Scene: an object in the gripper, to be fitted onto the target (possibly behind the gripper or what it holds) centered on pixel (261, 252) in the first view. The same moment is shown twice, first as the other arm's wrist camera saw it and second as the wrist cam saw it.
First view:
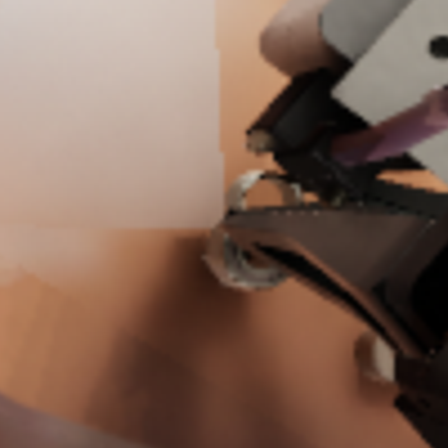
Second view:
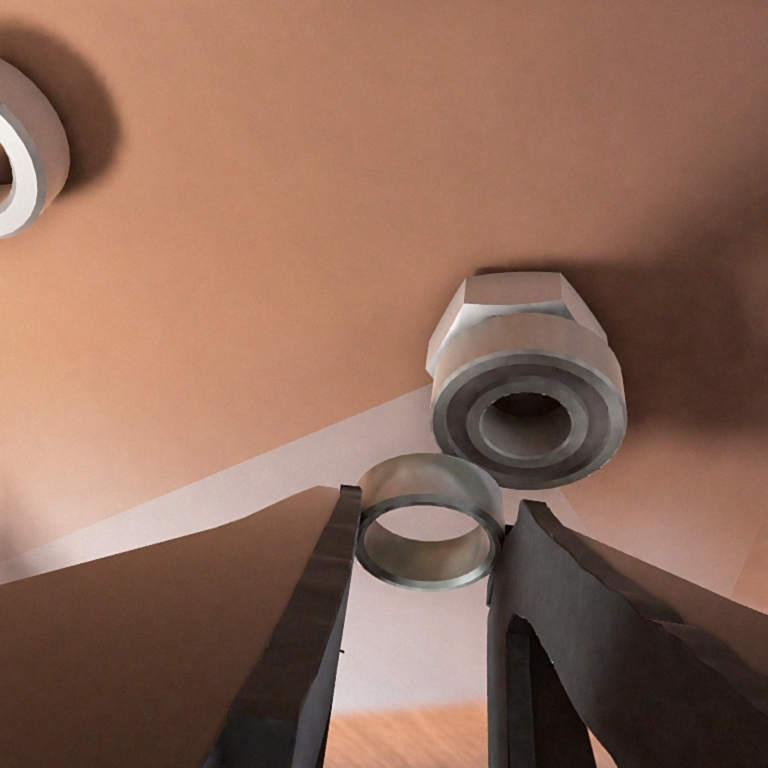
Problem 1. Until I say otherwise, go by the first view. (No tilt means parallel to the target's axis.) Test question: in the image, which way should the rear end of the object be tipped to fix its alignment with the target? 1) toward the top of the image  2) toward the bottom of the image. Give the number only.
1

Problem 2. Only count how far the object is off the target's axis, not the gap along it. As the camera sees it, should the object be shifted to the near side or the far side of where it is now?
the far side

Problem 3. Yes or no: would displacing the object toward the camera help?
No

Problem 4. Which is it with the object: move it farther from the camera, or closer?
Move it farther from the camera, 2.2 mm.

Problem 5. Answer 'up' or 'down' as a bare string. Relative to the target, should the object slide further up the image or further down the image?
down

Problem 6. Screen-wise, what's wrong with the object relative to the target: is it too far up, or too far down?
It's too far up on the screen.

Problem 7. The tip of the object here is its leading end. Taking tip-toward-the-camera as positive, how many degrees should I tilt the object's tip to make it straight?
4 degrees
